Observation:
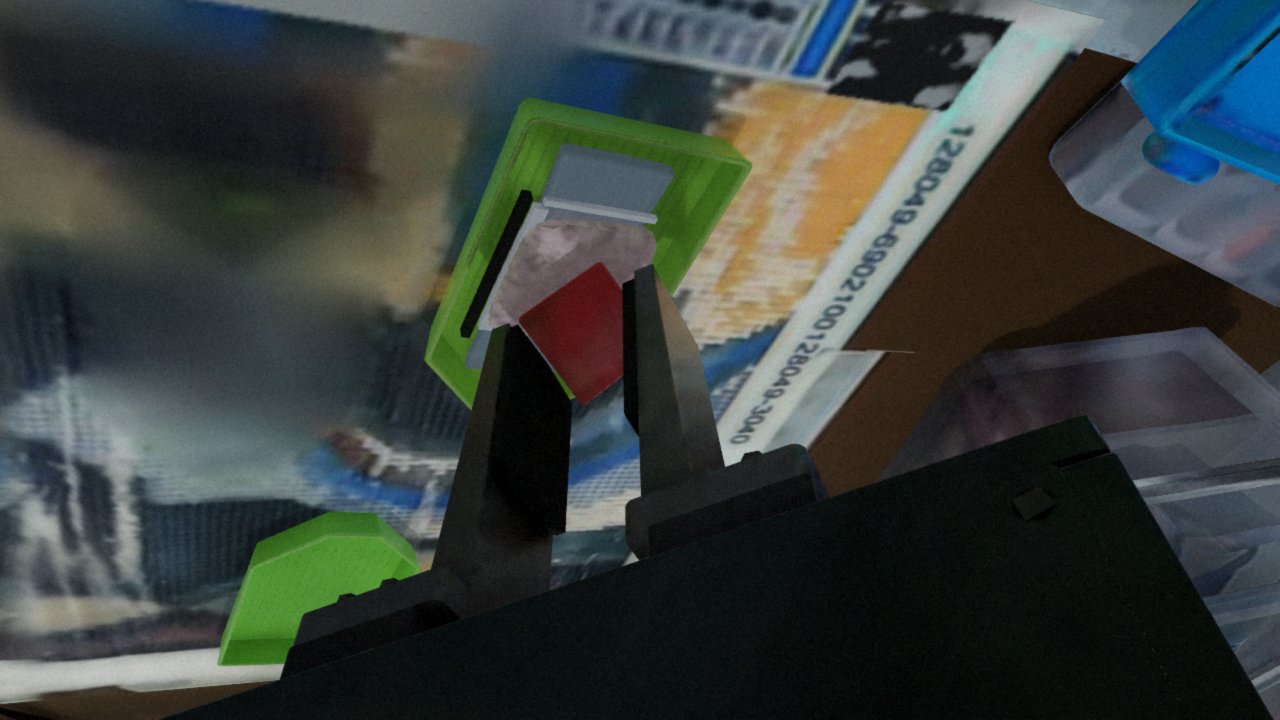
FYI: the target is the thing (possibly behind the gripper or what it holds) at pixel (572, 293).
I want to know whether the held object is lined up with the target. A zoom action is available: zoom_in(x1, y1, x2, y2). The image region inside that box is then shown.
zoom_in(500, 130, 830, 460)
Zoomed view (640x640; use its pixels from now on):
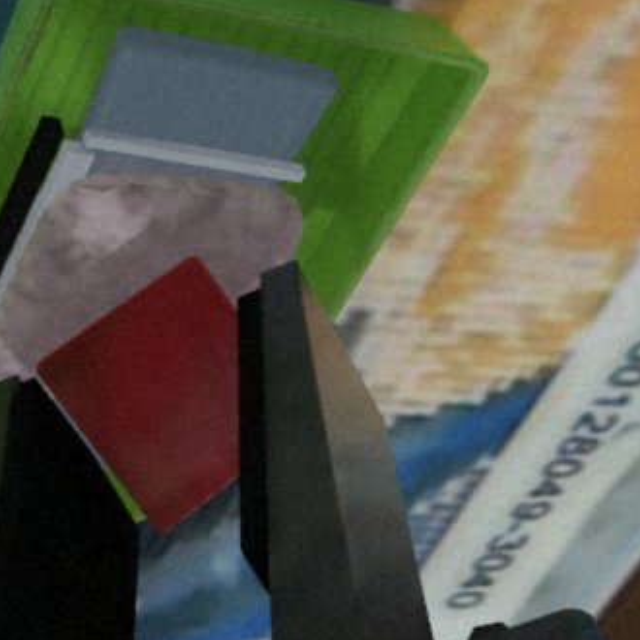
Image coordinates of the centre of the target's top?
(141, 316)
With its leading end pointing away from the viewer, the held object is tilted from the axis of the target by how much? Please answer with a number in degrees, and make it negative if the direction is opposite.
33
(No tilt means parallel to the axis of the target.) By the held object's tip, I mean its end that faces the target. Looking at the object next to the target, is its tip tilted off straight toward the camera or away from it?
Its tip is tilted off away from the camera.
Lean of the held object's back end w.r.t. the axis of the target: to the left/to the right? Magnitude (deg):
Left, 14 deg
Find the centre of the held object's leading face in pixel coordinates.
(178, 394)
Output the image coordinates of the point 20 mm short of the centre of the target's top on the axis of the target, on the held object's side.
(175, 457)
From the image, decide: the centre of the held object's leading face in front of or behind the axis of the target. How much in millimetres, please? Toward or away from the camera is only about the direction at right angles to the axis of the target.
Behind, 0.7 mm
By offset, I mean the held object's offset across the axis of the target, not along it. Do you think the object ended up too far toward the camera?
No
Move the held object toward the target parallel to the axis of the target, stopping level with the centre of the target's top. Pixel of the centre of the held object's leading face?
(159, 316)
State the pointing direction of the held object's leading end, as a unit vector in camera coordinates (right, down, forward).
[0.10, -0.40, 0.91]
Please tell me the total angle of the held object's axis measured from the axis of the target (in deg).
35 deg
